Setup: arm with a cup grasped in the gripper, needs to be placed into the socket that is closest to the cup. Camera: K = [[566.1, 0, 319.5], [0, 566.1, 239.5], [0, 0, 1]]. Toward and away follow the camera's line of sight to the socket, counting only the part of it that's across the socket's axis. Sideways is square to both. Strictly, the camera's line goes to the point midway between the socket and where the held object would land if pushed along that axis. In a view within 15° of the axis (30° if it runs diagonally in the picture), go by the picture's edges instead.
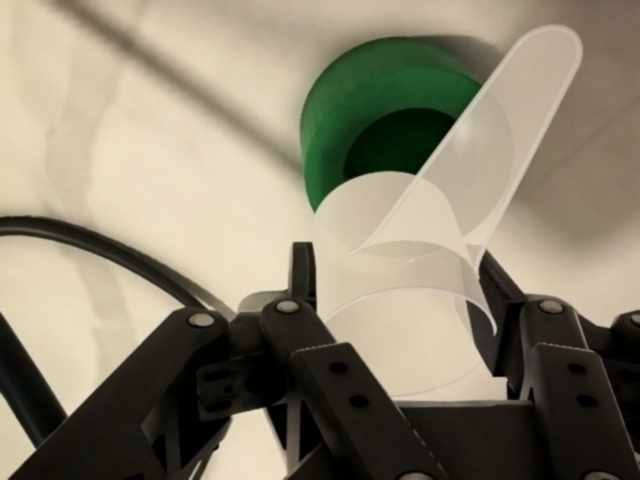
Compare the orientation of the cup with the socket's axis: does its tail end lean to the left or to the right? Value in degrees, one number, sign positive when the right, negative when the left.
-6
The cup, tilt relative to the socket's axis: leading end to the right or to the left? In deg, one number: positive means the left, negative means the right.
-6
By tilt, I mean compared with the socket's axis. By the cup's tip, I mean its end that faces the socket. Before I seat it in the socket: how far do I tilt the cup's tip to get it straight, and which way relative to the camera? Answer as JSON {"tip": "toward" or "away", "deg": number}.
{"tip": "away", "deg": 9}
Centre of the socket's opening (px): (409, 172)
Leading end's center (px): (380, 222)
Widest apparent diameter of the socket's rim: 138 px
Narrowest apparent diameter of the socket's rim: 117 px
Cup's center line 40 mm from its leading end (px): (398, 324)
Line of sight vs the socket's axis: 30°
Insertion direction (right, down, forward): [-0.08, -0.55, 0.83]
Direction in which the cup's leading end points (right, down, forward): [-0.04, -0.70, 0.72]
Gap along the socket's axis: 23 mm
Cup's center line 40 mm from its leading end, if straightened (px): (406, 304)
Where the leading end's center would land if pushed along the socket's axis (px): (369, 188)
